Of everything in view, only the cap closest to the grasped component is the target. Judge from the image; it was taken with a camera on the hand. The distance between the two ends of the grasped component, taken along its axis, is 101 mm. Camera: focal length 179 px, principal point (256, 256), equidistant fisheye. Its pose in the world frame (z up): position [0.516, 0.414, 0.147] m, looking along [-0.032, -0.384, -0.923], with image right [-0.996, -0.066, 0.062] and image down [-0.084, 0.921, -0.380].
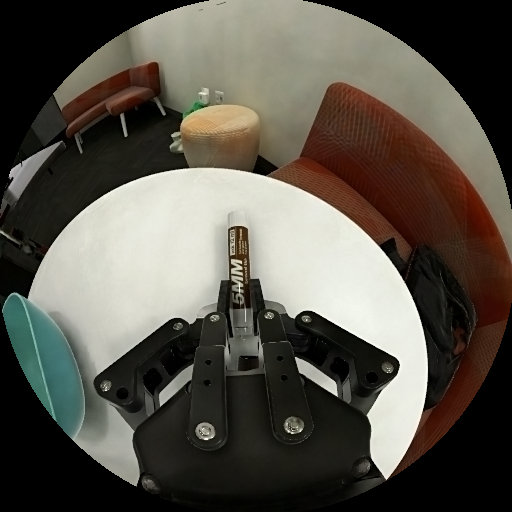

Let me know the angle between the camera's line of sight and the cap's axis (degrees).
80.4°
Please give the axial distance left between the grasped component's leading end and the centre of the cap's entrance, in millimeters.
13.7 mm
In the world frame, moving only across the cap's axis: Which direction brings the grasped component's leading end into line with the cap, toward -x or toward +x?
-x
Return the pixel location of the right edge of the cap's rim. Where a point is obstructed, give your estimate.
(258, 357)
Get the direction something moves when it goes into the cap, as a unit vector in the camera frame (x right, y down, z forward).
[-0.03, 0.92, -0.39]
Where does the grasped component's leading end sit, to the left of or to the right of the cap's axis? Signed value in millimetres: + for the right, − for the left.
-4.4
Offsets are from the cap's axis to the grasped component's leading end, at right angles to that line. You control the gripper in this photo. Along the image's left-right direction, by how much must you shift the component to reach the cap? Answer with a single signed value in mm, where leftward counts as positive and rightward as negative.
-4.4 mm
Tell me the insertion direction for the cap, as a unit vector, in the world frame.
[-0.04, 1.00, 0.00]
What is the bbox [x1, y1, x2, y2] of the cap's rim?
[239, 355, 258, 358]
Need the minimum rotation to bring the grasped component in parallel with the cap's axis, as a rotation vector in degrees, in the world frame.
[3, 0, -6]
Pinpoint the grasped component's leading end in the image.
(243, 339)
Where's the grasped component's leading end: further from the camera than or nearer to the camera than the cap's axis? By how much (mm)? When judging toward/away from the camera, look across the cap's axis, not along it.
Hard to tell from this view: somewhere between 12.0 mm nearer and 7.0 mm further. A closer look or another angle would help.
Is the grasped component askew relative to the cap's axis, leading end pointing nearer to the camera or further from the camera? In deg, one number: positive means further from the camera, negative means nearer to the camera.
+3.0
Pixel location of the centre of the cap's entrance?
(248, 357)
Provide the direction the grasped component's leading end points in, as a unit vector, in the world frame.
[-0.14, 0.99, -0.05]
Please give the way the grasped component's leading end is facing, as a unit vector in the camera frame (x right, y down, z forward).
[0.07, 0.94, -0.33]
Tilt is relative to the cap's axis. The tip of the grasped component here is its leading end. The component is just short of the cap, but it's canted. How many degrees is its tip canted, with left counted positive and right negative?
-5.9°
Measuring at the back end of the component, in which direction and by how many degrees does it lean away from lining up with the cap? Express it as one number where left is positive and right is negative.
+5.9°
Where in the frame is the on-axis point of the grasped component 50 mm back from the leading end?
(239, 273)
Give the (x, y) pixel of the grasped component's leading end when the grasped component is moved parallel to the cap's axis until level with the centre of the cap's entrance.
(242, 357)
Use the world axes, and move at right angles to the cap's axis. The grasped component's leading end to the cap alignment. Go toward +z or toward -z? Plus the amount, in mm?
Hard to tell from this view: probably between 18.0 mm -z and 2.0 mm +z. I'd look again from closer, or from another side.
